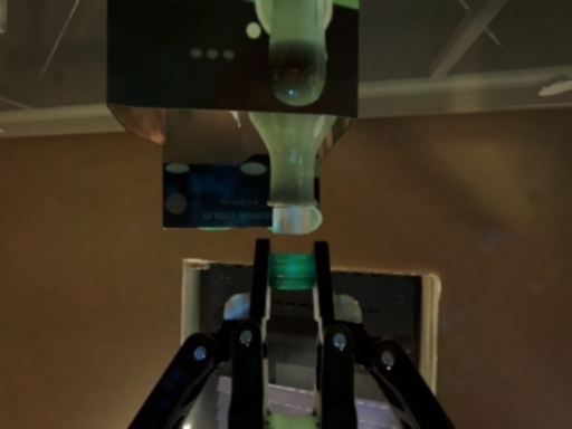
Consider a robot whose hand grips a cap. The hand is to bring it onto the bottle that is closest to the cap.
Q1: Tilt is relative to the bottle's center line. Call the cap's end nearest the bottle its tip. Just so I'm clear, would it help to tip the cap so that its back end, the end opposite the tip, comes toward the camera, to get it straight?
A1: No
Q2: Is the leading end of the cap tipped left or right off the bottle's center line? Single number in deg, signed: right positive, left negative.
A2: 0
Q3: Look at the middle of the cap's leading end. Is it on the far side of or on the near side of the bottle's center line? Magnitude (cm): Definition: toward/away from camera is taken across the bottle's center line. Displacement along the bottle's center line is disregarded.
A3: Unclear from this view: probably between 1.60 cm to the near side and 1.20 cm to the far side. A closer look or another angle would help.
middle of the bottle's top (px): (291, 232)
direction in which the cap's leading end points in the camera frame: [0.01, -0.98, 0.19]
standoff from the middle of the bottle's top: 1.16 cm
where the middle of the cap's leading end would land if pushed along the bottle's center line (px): (292, 232)
